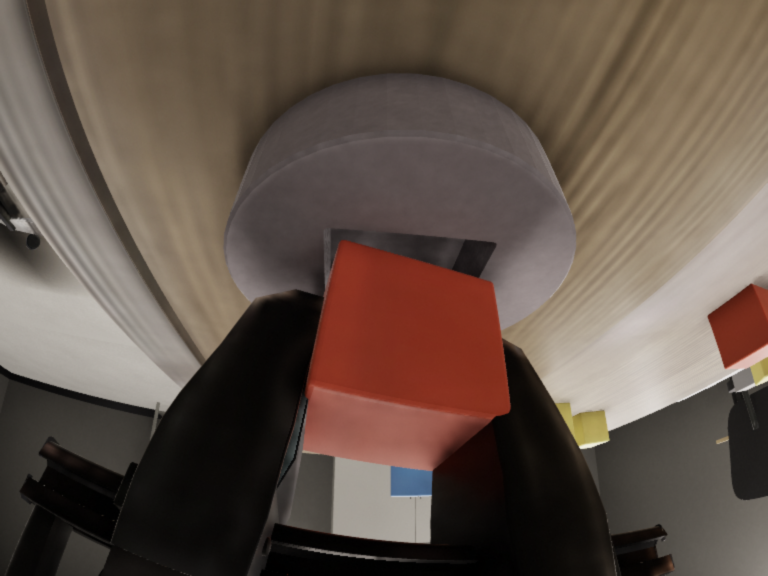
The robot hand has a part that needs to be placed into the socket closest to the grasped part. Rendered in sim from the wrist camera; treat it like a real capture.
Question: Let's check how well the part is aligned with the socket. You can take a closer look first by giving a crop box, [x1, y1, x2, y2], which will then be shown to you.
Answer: [190, 140, 530, 480]
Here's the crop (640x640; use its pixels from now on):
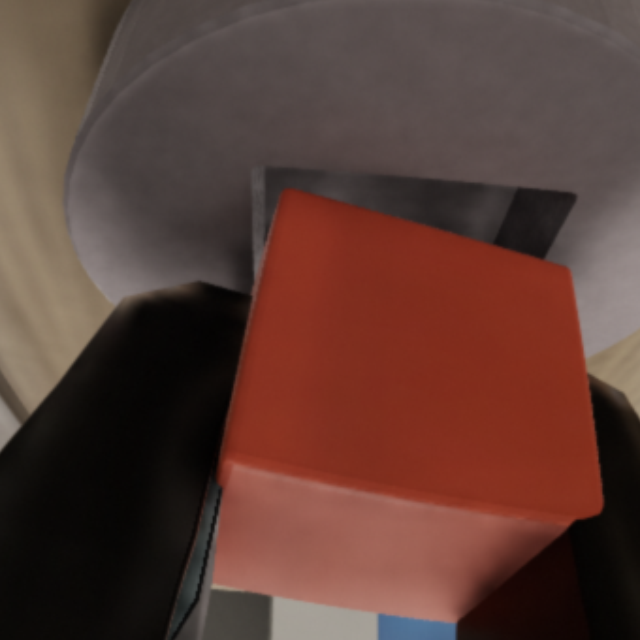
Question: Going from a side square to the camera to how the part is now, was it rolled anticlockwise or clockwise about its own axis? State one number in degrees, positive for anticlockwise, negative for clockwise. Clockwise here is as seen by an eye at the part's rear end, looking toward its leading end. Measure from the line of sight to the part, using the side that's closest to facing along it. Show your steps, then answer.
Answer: Across its leading end, its midline runs from (253, 282) to (510, 347)
Square to the camera, that would run from (252, 307) to (522, 325)
So it's rolled about 16° clockwise
Final answer: -16
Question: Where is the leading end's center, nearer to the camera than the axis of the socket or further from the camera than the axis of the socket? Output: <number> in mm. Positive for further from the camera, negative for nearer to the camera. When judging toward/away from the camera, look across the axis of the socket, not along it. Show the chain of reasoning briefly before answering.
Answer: Leading end at (387, 316), socket at (396, 269)
Gap along the axis ≈ 5.2 mm
Pushed straight in, it lands at (386, 275)
Its miss has a component of 6.6 px further from the camera
Scale that way ≈ 4.95 px/mm
Offset = 6.6 / 4.95 = 1.3 mm
Final answer: 1.3
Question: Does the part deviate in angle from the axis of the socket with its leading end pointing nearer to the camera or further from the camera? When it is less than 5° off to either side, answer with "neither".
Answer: further
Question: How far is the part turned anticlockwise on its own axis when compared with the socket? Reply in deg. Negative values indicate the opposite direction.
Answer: -10
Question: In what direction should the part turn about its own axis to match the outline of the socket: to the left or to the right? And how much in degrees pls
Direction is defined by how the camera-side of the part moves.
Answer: left, 10°
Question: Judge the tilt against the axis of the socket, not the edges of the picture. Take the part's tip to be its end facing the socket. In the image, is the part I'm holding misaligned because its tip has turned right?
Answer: Yes
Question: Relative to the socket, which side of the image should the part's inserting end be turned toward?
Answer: Left
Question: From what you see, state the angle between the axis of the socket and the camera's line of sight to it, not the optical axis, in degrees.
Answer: 57°
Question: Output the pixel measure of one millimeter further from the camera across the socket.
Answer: 5.0
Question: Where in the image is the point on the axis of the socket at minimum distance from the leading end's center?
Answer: (397, 310)
